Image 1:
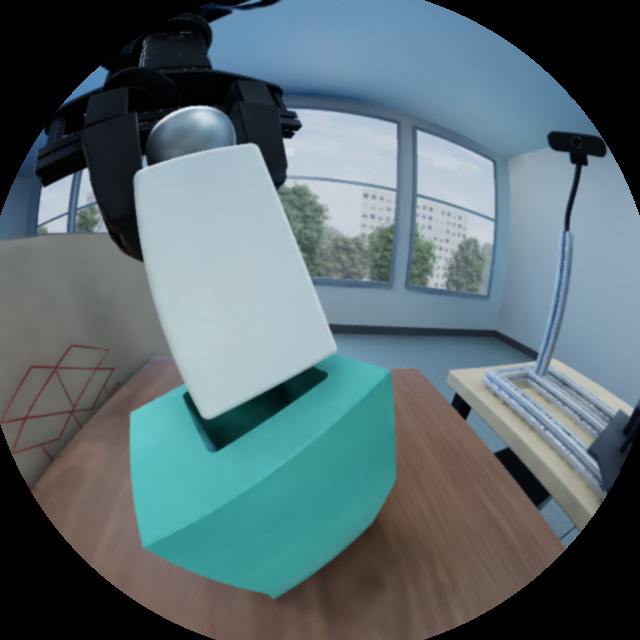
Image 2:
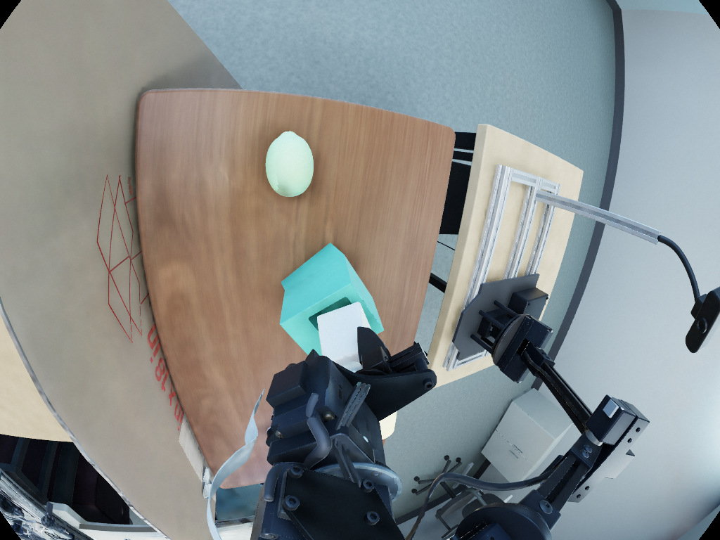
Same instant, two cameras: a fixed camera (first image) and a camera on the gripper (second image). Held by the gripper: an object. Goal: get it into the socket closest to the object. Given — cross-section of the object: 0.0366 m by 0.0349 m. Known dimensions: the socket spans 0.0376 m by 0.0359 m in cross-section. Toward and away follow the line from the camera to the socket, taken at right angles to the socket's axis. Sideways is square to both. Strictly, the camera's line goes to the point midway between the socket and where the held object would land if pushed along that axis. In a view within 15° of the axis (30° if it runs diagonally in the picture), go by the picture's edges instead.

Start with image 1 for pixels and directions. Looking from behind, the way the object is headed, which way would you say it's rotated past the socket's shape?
Clockwise.

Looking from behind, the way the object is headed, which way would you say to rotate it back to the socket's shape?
Counterclockwise.

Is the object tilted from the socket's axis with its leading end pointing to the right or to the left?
right

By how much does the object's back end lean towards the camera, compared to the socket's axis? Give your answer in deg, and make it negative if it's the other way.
-1.2

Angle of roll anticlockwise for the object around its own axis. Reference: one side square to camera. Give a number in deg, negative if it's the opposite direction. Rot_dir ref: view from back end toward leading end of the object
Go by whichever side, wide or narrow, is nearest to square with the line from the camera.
+6.9

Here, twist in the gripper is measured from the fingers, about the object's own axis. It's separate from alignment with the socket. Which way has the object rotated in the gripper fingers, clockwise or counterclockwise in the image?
Clockwise

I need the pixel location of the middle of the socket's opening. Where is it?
(245, 387)

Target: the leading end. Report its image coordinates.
(255, 363)

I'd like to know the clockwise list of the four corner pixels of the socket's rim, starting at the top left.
(181, 394), (267, 347), (331, 374), (210, 455)

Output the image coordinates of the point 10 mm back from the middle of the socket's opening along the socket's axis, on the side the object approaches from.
(233, 359)

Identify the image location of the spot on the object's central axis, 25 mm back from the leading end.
(223, 281)

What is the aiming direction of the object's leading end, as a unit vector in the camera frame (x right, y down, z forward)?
[0.26, 0.91, 0.33]

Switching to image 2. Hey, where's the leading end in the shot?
(345, 324)

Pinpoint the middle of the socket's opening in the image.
(338, 322)

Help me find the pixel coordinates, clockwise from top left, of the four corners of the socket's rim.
(307, 318), (346, 295), (367, 325), (330, 346)

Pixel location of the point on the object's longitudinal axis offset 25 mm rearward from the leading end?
(347, 343)

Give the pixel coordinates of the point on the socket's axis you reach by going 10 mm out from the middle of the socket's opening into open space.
(339, 329)

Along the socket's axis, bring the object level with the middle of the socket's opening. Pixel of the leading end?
(344, 320)

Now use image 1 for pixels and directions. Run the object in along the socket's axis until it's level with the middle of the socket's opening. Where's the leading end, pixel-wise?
(262, 381)

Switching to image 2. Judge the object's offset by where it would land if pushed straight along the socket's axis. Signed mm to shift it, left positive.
6 mm

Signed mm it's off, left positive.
-6 mm
